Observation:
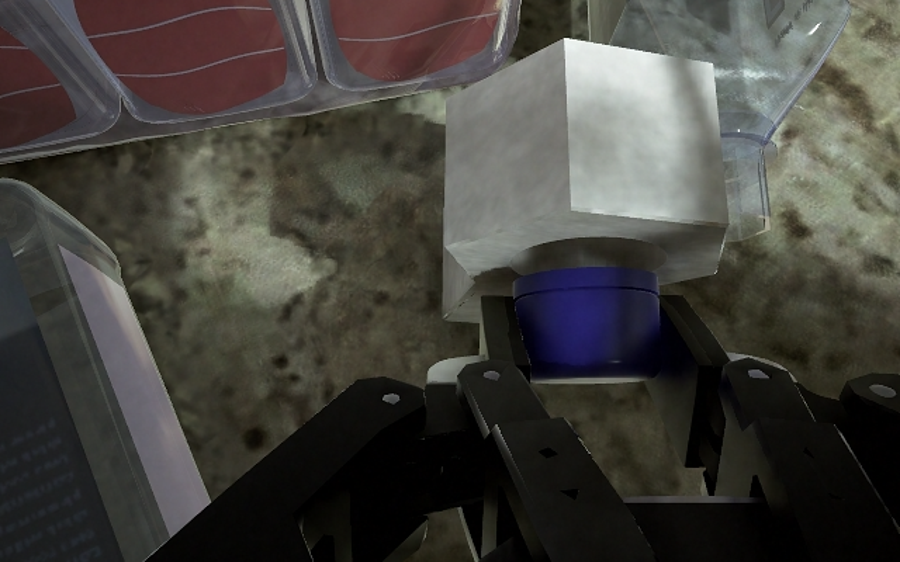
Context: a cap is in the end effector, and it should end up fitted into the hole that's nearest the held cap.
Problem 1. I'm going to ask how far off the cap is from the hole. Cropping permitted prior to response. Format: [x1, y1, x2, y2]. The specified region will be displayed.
[410, 180, 670, 440]
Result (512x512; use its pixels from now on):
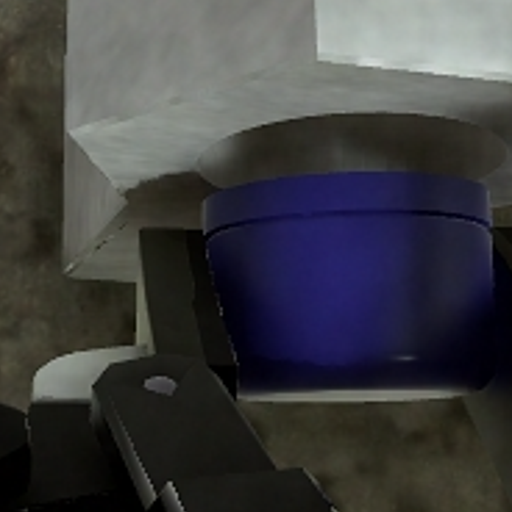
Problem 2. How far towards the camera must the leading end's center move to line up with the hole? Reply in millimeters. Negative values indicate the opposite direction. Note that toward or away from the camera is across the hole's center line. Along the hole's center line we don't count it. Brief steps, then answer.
Leading end at (343, 200), hole at (349, 162)
Gap along the axis ≈ 3.1 mm
Pushed straight in, it lands at (342, 174)
Its miss has a component of 11.3 px further from the camera
Scale that way ≈ 2.63 px/mm
Offset = 11.3 / 2.63 = 4.3 mm
So: 4.3
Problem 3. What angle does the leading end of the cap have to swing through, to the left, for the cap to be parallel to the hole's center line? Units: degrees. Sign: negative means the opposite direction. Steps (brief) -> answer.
Leading end at (343, 200)
20 mm back along its center line: (351, 378)
If it were straight, that would be at (351, 376)
The difference has a component of 0.2 px to the right
At about 9.33 px/mm, that's 0.2 / 9.33 = 0.0 mm
Its rear end leans asin(0.0 / 20) = 0° that way
So: 0
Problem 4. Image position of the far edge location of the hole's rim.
(351, 203)
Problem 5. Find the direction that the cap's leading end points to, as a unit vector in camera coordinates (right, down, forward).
[-0.01, -0.98, 0.19]
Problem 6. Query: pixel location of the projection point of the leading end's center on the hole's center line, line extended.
(350, 189)
